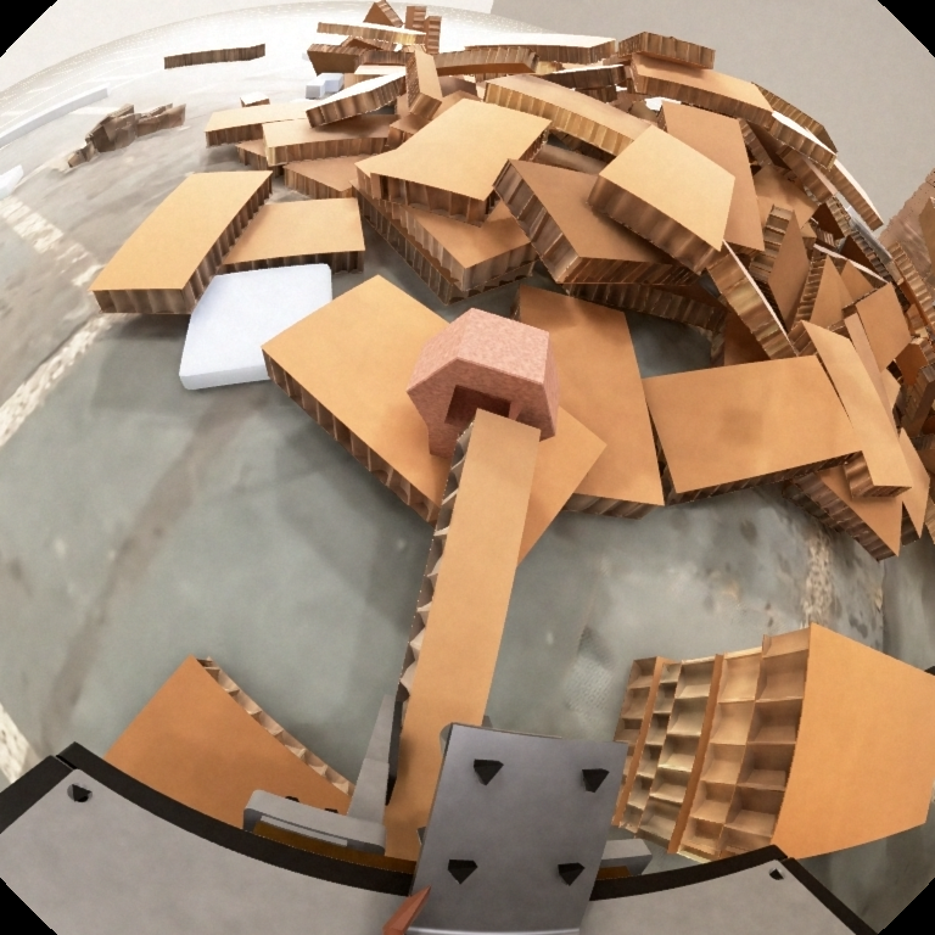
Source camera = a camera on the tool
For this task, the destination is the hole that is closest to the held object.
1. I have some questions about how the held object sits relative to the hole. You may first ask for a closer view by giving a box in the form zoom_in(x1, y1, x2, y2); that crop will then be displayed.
zoom_in(320, 250, 720, 650)
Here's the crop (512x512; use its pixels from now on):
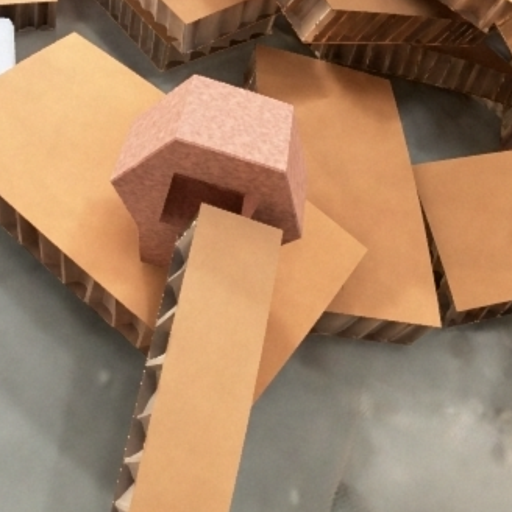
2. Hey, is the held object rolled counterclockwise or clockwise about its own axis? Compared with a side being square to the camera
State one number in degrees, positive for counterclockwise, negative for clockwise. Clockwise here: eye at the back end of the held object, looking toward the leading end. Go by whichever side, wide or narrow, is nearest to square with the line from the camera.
-15
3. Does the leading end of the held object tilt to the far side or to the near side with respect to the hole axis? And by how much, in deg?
10 deg to the near side
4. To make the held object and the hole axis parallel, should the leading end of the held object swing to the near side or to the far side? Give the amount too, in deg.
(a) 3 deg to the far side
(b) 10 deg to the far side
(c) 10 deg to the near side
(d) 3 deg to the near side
b
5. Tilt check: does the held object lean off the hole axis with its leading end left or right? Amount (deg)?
1 deg right
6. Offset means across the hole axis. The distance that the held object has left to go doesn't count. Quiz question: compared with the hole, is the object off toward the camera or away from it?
Away from it
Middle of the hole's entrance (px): (207, 210)
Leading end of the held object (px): (228, 231)
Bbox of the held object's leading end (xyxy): [178, 202, 283, 256]
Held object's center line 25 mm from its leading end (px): (211, 307)
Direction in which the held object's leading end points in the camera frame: [0.21, -0.92, 0.32]
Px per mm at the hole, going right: 3.2
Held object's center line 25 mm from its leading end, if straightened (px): (214, 301)
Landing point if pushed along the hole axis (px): (230, 221)
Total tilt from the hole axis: 10 deg
